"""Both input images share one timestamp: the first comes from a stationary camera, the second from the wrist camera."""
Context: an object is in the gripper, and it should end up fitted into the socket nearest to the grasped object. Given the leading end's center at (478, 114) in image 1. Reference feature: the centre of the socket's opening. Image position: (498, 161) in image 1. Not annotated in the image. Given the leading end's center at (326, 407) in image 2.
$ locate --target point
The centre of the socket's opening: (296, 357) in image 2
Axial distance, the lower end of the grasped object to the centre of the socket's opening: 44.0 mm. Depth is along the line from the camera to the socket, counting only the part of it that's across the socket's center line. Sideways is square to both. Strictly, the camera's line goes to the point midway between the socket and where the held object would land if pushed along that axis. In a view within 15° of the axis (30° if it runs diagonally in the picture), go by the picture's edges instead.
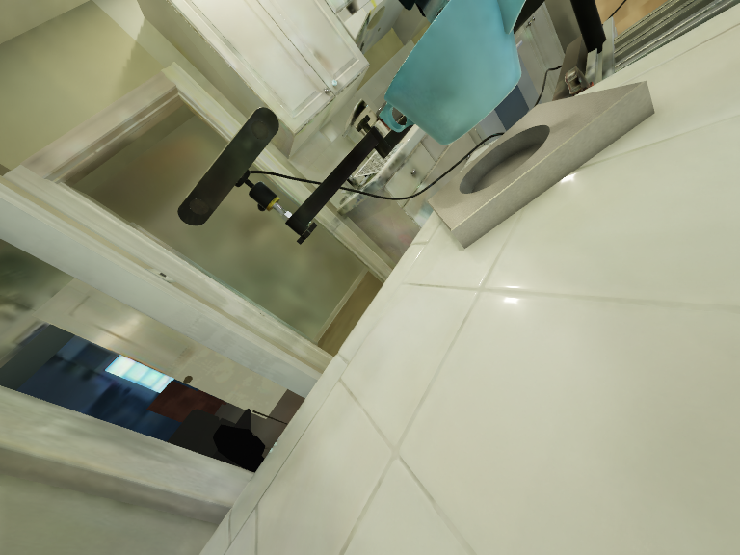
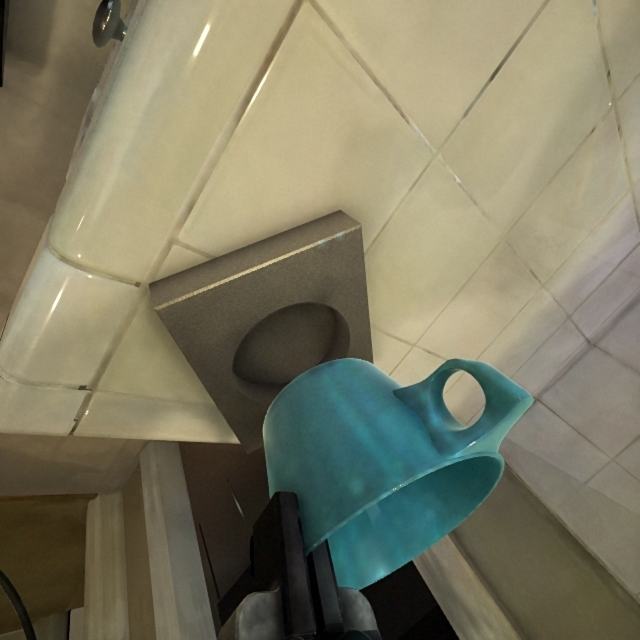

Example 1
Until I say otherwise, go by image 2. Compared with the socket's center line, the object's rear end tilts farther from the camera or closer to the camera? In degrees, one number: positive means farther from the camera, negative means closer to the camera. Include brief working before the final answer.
Leading end at (326, 407)
50 mm back along its center line: (380, 499)
If it were straight, that would be at (383, 497)
The difference has a component of 0.4 px closer to the camera
At about 0.84 px/mm, that's 0.4 / 0.84 = 0.5 mm
Its rear end leans asin(0.5 / 50) = 1° that way, so its leading end points farther from the camera
Final answer: -1

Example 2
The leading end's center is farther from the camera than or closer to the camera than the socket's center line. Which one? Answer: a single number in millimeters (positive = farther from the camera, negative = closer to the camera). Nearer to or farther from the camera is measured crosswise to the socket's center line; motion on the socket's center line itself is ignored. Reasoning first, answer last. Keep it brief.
Image 2: leading end at (326, 407), socket at (296, 357)
Image 1: leading end at (478, 114), socket at (498, 161)
Let g be the gap along the axis, d the offset away from image 2's camera, and s the offset to the right in image 2
s ≈ -0.3 mm
In image 2 it looks 29.5 mm out along the axis: 0.74 g + 0.67 d = 29.5
In image 1 it looks 42.1 mm out along the axis: 0.94 g - 0.15 d - 0.31 s = 42.1
Solving: g = 44.0 mm, d = -4.5 mm
Final answer: -4.5
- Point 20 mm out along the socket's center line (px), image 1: (487, 143)
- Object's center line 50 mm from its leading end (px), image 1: (444, 57)
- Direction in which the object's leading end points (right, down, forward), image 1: [0.69, 0.64, 0.34]
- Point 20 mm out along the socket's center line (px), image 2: (310, 379)
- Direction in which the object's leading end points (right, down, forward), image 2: [-0.42, -0.56, 0.71]
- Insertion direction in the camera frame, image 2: [-0.44, -0.56, 0.70]
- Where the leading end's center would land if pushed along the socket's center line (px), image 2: (292, 353)
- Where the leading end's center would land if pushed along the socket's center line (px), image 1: (502, 157)
